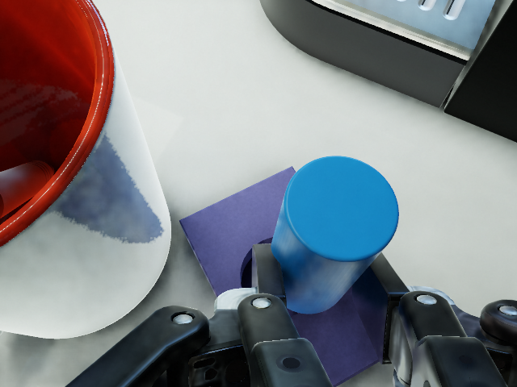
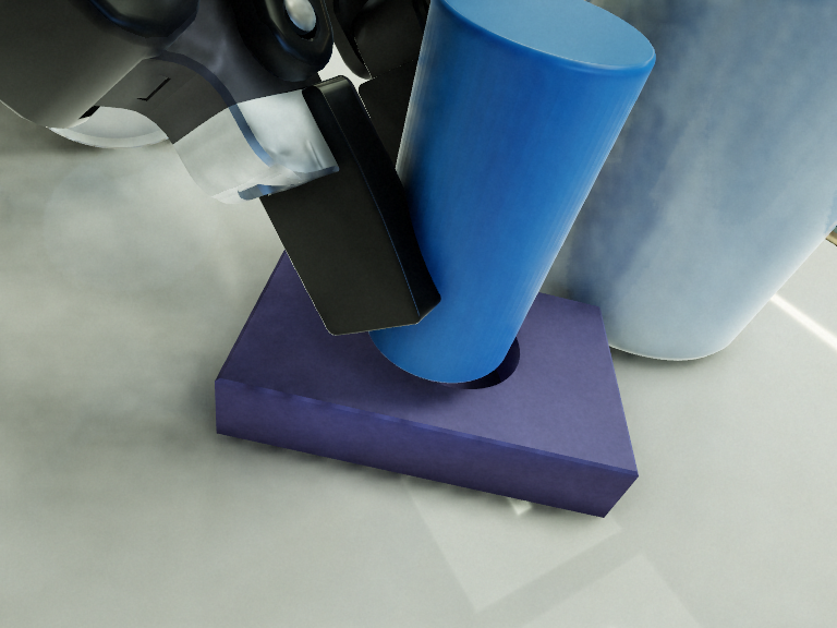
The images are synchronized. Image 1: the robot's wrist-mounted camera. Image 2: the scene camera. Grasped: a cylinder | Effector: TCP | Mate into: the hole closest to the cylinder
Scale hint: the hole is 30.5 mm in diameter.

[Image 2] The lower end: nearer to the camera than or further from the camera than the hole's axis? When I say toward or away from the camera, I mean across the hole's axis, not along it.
Nearer
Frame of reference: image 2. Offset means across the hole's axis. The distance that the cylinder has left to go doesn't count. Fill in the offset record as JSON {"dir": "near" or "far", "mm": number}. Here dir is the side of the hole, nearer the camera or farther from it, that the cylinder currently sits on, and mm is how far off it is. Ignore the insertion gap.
{"dir": "near", "mm": 7.7}
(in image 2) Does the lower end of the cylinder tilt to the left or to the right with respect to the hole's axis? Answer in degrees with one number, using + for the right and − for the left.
-1
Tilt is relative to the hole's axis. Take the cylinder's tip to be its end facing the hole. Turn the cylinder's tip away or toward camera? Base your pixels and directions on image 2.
toward
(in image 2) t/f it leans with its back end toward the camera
true
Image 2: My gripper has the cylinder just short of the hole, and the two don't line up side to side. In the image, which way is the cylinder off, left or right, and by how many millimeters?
Left, 3.9 mm
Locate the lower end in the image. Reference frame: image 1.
[306, 273]
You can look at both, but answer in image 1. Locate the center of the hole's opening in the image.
[281, 275]
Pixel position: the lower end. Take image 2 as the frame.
[437, 325]
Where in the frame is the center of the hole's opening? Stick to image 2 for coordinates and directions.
[453, 336]
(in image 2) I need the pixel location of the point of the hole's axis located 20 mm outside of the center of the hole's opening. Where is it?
[478, 263]
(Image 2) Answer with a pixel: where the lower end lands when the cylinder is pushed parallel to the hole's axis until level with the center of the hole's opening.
[428, 353]
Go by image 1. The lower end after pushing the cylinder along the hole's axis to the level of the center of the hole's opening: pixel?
[304, 278]
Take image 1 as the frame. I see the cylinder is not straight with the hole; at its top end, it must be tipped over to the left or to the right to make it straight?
It must be tipped to the left.
